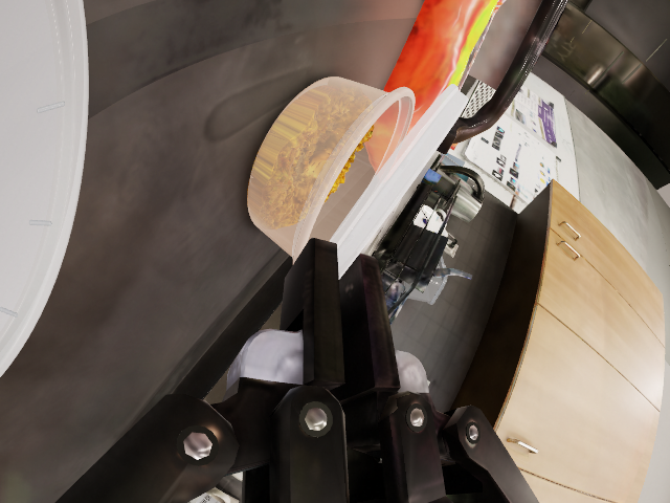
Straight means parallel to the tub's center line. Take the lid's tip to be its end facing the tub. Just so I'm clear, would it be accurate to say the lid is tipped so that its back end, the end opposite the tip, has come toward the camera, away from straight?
No
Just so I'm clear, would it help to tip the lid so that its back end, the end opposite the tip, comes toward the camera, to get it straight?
Yes
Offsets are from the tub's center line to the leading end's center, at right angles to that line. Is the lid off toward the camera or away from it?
toward
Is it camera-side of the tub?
Yes.
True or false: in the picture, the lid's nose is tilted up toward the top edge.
True
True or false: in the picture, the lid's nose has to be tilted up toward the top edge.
False
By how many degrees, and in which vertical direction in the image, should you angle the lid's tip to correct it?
5° down
